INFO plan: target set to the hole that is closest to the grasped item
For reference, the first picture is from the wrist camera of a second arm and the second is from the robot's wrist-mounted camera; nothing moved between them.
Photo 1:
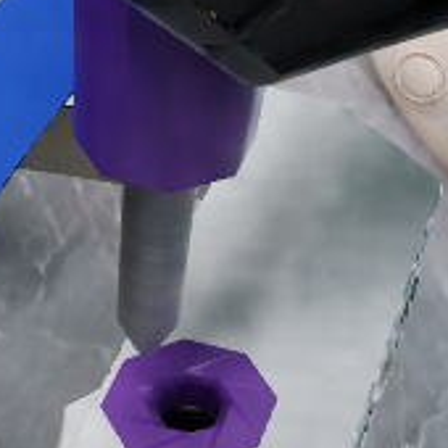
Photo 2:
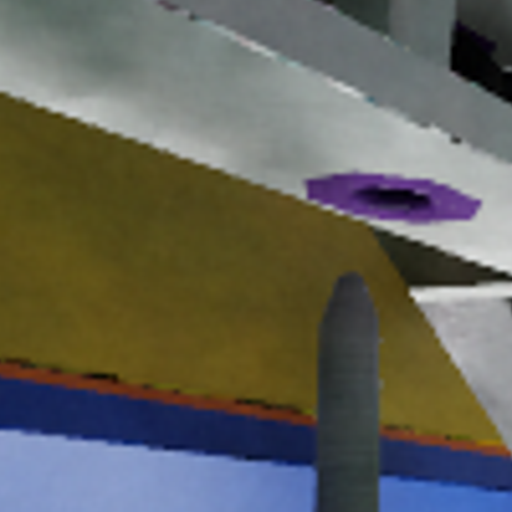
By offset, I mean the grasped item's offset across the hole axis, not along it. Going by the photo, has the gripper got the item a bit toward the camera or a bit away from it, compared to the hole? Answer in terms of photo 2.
A bit away from the camera, 3 mm.
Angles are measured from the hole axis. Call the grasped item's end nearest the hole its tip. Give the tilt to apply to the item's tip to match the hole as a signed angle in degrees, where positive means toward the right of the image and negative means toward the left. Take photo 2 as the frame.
+6.6°
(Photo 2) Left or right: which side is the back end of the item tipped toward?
Right
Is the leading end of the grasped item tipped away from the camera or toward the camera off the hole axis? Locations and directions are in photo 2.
away
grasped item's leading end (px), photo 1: (145, 345)
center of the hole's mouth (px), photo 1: (189, 401)
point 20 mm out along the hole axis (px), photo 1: (190, 263)
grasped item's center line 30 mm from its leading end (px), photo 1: (166, 120)
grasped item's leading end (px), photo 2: (350, 275)
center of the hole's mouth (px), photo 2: (392, 199)
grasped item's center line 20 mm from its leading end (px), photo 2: (347, 491)
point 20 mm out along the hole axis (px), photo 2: (367, 411)
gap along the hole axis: 7 mm
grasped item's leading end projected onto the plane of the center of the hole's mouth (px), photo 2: (359, 204)
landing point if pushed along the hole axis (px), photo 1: (147, 391)
